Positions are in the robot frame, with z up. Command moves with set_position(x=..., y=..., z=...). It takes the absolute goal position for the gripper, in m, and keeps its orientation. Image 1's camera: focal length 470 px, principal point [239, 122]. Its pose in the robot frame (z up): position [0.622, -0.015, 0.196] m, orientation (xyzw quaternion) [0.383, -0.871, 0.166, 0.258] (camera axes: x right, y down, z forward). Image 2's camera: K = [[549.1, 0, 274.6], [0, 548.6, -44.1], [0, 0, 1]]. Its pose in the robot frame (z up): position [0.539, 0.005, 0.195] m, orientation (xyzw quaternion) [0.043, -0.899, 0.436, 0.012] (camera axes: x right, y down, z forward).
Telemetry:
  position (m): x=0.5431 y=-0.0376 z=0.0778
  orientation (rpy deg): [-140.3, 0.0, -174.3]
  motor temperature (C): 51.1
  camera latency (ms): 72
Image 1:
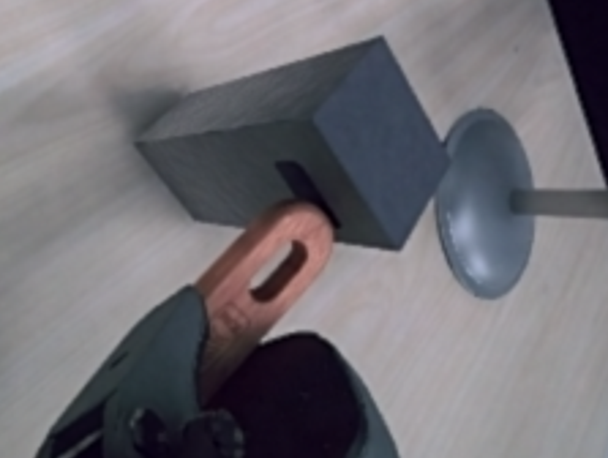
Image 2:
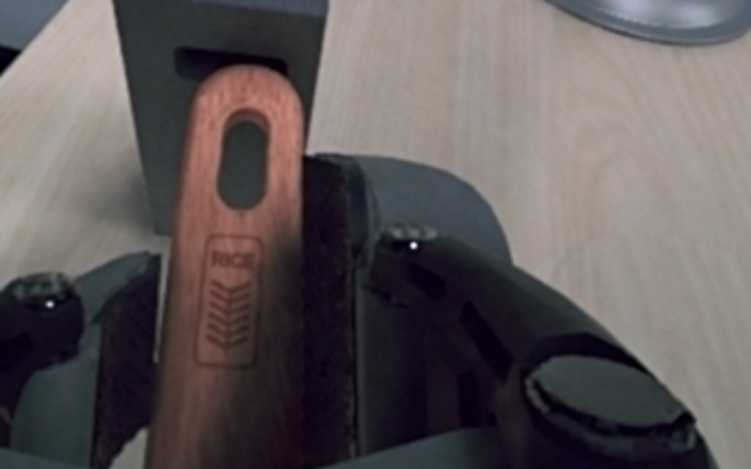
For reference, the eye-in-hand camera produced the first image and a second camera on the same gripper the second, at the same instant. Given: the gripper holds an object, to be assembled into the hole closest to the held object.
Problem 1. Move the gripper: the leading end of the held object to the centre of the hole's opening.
set_position(x=0.5479, y=-0.0397, z=0.0748)

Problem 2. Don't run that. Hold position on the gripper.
set_position(x=0.5431, y=-0.0376, z=0.0778)

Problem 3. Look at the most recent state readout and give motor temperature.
51.1 C
